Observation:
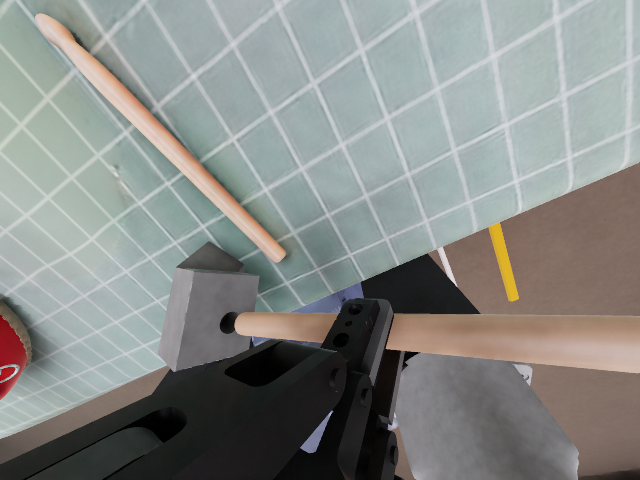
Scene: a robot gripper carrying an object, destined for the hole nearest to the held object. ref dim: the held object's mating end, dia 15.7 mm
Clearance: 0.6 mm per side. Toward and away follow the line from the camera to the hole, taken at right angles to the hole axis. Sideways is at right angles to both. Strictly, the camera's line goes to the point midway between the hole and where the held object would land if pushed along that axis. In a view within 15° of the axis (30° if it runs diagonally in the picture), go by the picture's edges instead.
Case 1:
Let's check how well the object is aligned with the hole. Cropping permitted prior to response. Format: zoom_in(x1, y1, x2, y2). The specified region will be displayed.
zoom_in(190, 260, 310, 380)
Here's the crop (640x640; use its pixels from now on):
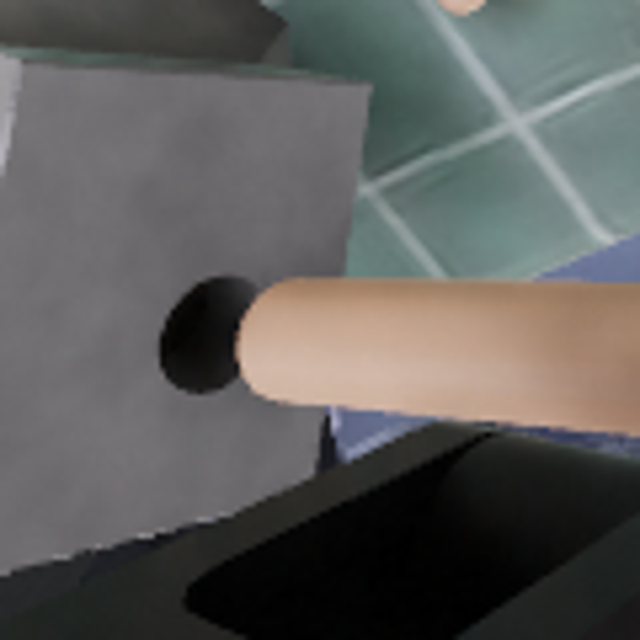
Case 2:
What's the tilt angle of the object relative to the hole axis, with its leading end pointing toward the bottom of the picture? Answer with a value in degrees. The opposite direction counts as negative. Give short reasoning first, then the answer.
Leading end at (276, 337)
50 mm back along its center line: (555, 352)
If it were straight, that would be at (521, 442)
The difference has a component of 97.4 px toward the top of the picture
At about 9.7 px/mm, that's 97.4 / 9.7 = 10.0 mm
Its tail end leans asin(10.0 / 50) = 12° that way, so its leading end points toward the bottom of the picture
Answer: 12
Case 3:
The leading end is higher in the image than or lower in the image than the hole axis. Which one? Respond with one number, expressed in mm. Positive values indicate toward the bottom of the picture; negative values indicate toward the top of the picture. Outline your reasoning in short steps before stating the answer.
Leading end at (276, 337), hole at (215, 333)
Gap along the axis ≈ 17.1 mm
Pushed straight in, it lands at (213, 310)
Its miss has a component of 20.5 px toward the top of the picture
Scale that way ≈ 7.62 px/mm
Offset = 20.5 / 7.62 = 2.7 mm
Answer: -2.7
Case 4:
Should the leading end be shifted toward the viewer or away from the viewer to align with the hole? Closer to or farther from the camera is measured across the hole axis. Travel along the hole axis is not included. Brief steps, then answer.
Leading end at (276, 337), hole at (215, 333)
Gap along the axis ≈ 17.1 mm
Pushed straight in, it lands at (213, 310)
Its miss has a component of 13.0 px toward the viewer
Scale that way ≈ 5.75 px/mm
Offset = 13.0 / 5.75 = 2.3 mm
Answer: Away
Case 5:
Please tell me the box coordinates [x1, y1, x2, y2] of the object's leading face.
[230, 282, 318, 394]
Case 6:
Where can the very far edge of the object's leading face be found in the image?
(313, 354)
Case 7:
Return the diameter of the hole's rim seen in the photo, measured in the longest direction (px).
130 px
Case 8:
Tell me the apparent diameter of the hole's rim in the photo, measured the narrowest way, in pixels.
95 px
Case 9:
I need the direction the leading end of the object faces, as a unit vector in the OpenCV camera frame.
[-0.84, 0.17, 0.51]
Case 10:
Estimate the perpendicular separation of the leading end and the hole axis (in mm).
3.5 mm
